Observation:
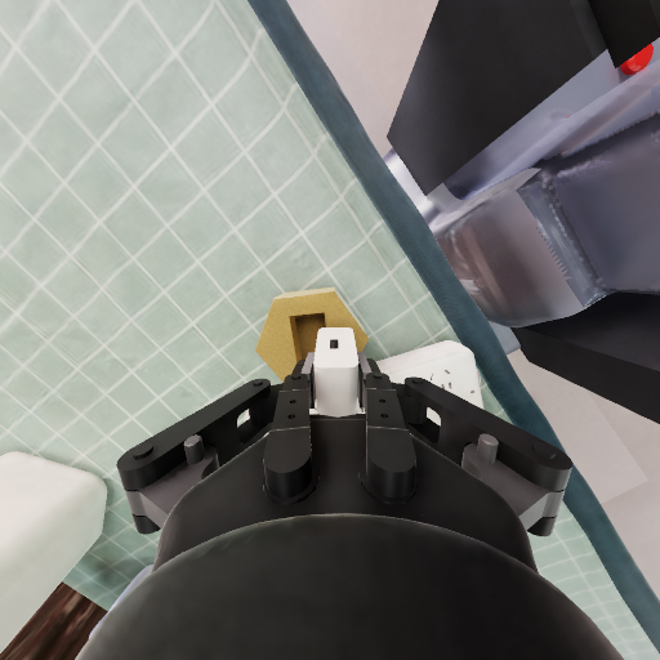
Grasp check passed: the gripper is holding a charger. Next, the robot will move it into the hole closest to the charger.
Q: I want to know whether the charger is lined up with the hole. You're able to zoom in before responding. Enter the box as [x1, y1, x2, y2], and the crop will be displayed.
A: [260, 250, 420, 410]
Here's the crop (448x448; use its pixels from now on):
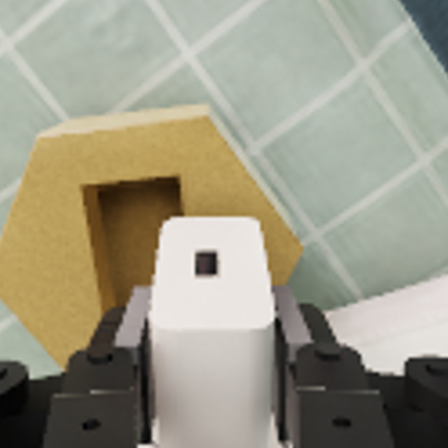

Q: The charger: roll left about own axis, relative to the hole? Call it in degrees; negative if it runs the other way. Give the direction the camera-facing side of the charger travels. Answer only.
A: -5

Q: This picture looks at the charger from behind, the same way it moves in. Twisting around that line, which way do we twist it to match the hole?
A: Counterclockwise.

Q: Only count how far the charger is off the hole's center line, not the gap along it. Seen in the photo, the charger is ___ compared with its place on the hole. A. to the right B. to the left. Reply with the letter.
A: A

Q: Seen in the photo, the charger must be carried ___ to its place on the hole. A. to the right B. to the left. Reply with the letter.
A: B

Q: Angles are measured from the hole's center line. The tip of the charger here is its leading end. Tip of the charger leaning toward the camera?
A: Yes

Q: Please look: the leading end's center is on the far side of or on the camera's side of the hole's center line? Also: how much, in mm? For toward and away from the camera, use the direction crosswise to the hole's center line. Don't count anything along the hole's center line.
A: Far side, 2.7 mm

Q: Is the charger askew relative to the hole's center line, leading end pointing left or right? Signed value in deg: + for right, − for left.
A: -2

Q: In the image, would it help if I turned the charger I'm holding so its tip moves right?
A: Yes

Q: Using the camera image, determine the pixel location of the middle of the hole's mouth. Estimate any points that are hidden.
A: (142, 266)

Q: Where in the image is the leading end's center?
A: (211, 293)

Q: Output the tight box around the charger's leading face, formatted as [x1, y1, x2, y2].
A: [169, 216, 251, 361]

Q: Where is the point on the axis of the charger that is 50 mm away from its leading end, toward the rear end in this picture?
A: (213, 423)

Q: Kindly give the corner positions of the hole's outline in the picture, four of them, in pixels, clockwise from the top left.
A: (80, 185), (178, 174), (199, 341), (108, 349)

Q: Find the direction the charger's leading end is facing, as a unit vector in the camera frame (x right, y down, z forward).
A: [0.02, -0.45, 0.89]

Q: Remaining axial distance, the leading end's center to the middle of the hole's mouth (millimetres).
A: Can't tell exactly at this size: probably 1 to 20 mm. A closer look would settle it.

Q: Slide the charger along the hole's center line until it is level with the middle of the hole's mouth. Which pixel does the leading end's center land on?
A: (211, 285)

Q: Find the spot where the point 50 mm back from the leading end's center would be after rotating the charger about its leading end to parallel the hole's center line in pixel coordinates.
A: (211, 385)
